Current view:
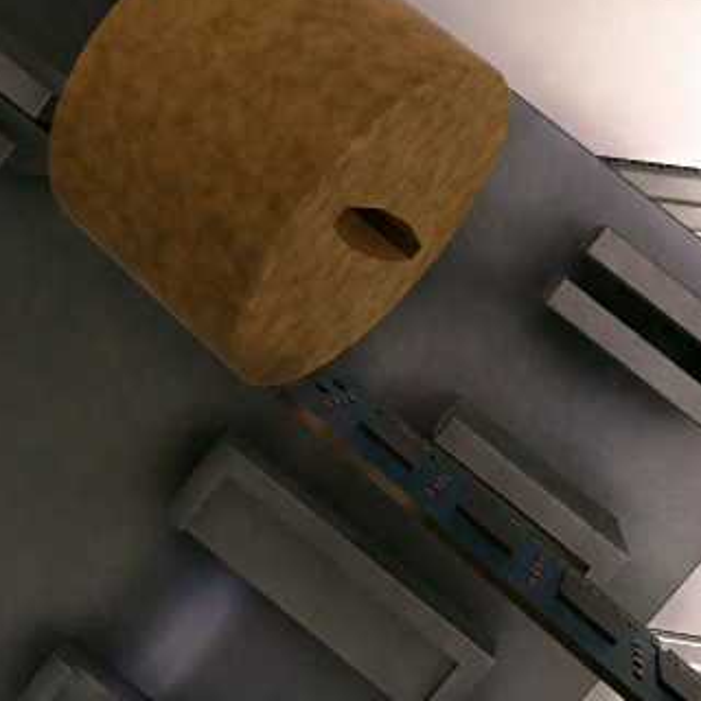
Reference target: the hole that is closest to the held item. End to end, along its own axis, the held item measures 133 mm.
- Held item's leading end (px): x=316, y=384
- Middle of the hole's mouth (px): x=382, y=236
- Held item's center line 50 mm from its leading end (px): x=634, y=658
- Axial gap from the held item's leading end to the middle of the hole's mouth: 8.9 mm
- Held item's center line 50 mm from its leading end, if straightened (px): x=632, y=671
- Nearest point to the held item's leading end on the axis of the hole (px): x=431, y=277
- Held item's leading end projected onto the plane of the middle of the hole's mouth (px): x=267, y=339

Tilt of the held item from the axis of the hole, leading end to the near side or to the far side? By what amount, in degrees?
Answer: Near side, 7°

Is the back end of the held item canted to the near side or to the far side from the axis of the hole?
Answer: Far side

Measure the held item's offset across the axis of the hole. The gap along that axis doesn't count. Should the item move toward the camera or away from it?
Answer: away

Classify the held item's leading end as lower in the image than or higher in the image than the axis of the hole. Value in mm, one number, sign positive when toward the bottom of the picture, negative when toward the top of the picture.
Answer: 20.0

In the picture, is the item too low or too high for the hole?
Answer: It's too low in the picture.
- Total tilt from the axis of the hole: 7°
